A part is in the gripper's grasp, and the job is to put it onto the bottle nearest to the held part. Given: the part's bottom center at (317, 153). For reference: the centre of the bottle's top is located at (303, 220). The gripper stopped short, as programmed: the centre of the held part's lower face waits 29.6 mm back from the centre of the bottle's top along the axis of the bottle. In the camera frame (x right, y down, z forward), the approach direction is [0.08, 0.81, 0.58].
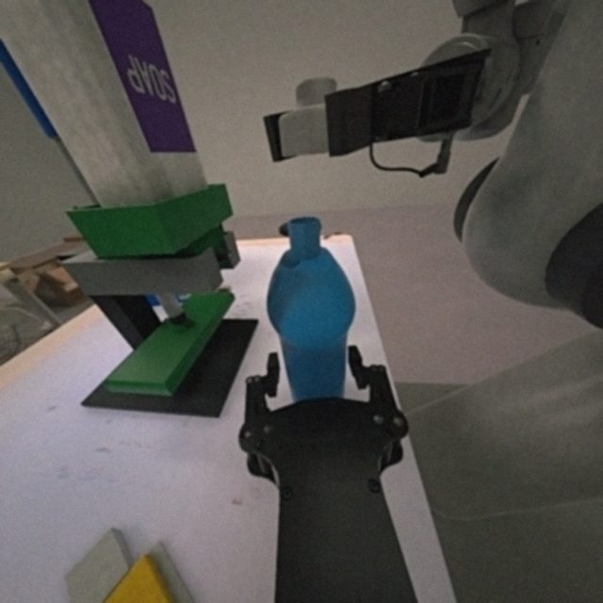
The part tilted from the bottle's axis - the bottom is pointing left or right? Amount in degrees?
0°
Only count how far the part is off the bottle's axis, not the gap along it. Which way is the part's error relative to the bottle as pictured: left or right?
Right
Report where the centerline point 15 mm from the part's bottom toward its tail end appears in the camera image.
(316, 111)
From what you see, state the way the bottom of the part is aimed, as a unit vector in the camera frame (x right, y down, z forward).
[0.08, 0.82, 0.57]
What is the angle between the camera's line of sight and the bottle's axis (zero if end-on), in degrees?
76
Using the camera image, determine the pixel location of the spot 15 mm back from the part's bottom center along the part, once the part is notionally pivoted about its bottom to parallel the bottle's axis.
(316, 111)
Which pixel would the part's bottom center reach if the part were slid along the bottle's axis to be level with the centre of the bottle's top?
(319, 218)
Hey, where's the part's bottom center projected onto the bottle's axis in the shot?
(298, 155)
